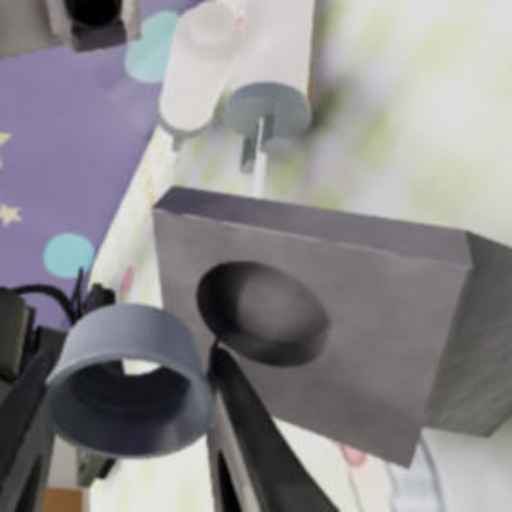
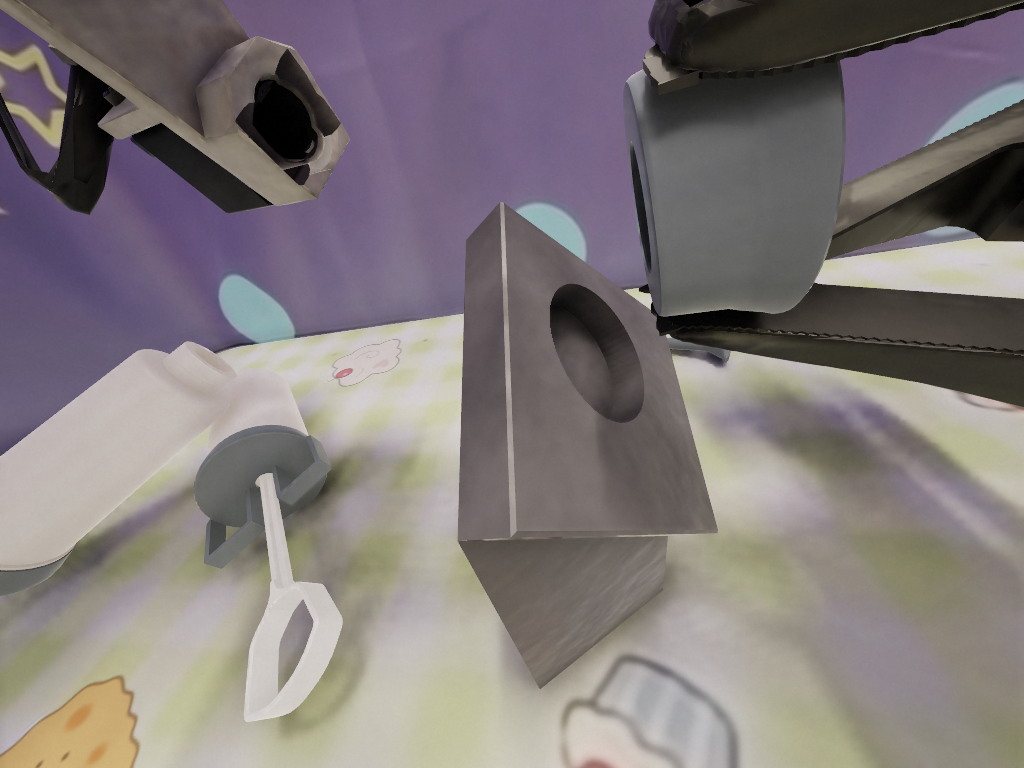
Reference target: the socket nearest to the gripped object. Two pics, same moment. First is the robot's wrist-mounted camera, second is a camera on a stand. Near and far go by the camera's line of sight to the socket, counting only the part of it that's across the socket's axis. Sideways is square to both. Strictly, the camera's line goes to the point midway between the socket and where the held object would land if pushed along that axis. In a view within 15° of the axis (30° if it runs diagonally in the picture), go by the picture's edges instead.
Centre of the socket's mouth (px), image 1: [258, 316]
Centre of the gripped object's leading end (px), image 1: [131, 349]
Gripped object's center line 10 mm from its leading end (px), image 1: [129, 388]
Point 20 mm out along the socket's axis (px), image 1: [234, 378]
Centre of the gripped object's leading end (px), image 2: [640, 212]
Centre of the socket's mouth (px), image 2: [601, 350]
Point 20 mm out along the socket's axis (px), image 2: [688, 307]
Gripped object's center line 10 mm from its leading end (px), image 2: [719, 187]
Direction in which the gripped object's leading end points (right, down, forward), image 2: [-0.92, 0.16, 0.35]
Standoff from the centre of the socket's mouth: 24 mm
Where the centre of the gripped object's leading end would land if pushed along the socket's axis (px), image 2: [526, 298]
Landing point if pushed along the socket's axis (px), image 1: [175, 284]
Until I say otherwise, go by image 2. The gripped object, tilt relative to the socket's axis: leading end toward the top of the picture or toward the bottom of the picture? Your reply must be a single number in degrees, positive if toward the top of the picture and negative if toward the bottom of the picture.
19
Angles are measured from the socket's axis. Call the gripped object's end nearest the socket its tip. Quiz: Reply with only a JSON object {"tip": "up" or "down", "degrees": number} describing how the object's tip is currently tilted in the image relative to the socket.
{"tip": "up", "degrees": 19}
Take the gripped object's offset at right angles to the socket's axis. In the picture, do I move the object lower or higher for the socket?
Move it lower in the picture.
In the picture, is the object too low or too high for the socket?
It's too high in the picture.
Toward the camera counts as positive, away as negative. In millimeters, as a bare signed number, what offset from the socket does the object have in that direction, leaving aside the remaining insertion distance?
16
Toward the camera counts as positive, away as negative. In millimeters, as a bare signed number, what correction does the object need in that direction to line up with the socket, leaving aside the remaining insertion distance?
-16
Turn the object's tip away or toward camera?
away
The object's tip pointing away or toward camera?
toward
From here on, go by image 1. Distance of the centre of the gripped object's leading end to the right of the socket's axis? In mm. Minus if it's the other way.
-23
